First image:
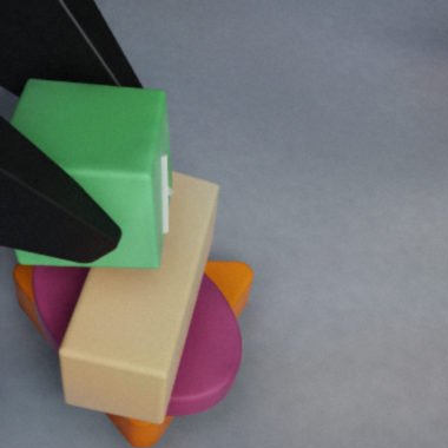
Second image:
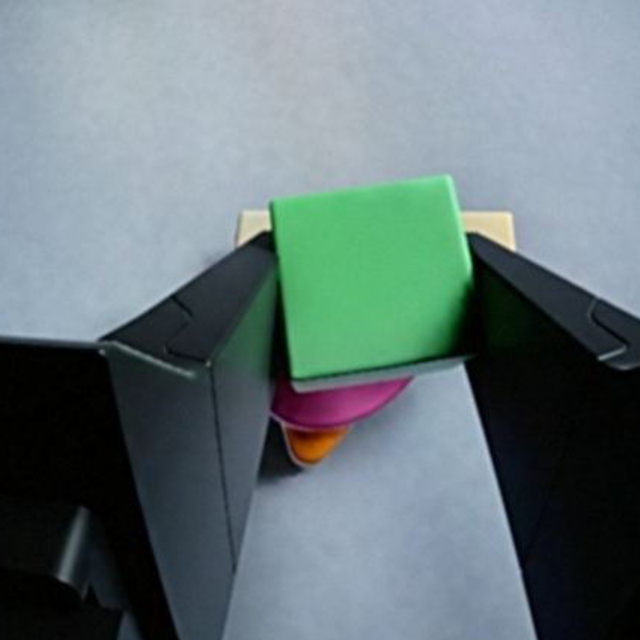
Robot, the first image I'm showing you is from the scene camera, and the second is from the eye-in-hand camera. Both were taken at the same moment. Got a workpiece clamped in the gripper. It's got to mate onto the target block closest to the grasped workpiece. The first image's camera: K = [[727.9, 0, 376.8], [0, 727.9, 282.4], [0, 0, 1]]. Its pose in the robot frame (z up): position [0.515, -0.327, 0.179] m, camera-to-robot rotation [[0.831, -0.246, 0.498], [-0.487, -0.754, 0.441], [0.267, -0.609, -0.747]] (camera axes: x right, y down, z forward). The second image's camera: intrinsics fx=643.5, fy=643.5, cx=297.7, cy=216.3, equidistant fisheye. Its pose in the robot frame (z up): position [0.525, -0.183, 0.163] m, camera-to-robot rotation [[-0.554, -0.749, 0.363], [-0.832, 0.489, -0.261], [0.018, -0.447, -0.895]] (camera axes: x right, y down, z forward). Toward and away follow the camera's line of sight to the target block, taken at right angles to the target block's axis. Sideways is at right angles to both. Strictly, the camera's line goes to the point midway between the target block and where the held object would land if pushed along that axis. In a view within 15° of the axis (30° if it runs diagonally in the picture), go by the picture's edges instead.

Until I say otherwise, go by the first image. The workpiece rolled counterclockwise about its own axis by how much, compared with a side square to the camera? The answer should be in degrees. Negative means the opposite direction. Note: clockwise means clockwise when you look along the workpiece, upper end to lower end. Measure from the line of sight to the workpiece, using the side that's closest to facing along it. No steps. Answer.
-16

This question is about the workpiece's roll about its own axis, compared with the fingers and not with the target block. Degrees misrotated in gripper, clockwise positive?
-8°

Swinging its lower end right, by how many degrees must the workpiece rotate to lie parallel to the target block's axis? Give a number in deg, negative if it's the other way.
-6

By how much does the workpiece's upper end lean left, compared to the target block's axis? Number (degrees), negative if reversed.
+6

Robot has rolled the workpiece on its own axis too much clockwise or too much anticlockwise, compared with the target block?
anticlockwise

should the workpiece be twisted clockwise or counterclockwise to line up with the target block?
clockwise

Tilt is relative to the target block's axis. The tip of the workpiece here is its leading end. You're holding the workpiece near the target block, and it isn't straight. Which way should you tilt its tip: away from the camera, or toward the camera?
away

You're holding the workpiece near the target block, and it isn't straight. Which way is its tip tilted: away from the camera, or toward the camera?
toward

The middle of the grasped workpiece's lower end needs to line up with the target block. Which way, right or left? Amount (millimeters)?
9.8 mm right

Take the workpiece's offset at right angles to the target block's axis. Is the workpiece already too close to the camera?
No

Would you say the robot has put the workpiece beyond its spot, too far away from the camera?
Yes
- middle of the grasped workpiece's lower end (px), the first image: (101, 220)
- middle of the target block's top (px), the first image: (147, 254)
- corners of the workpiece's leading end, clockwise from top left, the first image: (49, 174), (174, 182), (159, 272), (17, 266)
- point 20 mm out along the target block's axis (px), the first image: (150, 192)
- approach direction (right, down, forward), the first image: [-0.27, 0.61, 0.75]
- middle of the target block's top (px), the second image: (378, 260)
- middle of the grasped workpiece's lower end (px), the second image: (364, 307)
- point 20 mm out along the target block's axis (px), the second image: (393, 215)
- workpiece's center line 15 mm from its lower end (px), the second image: (370, 290)
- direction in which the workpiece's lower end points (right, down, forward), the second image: [0.04, 0.33, 0.94]
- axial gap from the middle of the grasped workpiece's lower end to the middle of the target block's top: 3.7 mm
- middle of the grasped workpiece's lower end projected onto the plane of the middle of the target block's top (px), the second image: (362, 314)
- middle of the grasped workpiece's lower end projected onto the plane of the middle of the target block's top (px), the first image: (101, 231)
